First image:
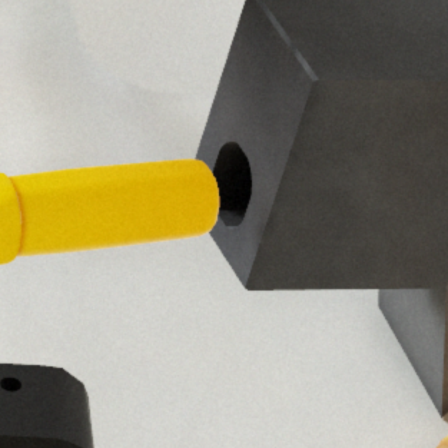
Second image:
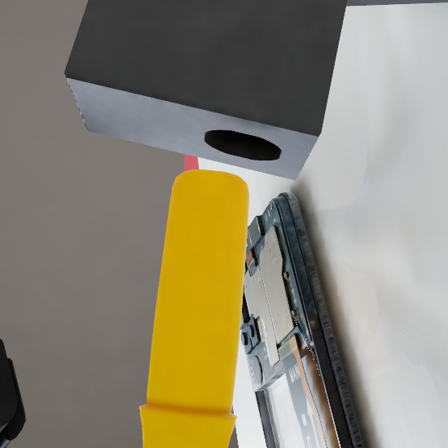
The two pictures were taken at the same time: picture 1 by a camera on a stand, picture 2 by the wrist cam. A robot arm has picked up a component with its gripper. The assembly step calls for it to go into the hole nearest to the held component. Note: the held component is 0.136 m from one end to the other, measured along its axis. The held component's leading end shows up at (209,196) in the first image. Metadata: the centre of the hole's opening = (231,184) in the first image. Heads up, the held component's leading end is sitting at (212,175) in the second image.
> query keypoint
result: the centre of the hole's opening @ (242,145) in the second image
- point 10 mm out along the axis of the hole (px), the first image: (170,184)
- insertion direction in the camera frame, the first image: [0.89, 0.00, 0.46]
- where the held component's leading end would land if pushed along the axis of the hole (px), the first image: (256,196)
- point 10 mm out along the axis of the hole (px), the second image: (227,208)
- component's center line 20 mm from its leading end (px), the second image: (197,322)
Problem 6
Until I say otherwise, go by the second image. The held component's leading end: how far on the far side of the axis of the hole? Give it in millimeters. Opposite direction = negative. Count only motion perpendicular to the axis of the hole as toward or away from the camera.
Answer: -7.3
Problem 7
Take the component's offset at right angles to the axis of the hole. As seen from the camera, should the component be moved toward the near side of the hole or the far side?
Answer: far
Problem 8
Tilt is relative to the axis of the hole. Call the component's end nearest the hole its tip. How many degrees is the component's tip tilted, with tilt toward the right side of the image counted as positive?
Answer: -8°
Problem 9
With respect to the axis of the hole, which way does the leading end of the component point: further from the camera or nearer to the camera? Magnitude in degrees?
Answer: 1 degree nearer
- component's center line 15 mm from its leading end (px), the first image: (111,206)
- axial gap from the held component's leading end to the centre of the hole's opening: 7.6 mm
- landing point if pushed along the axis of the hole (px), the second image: (224,125)
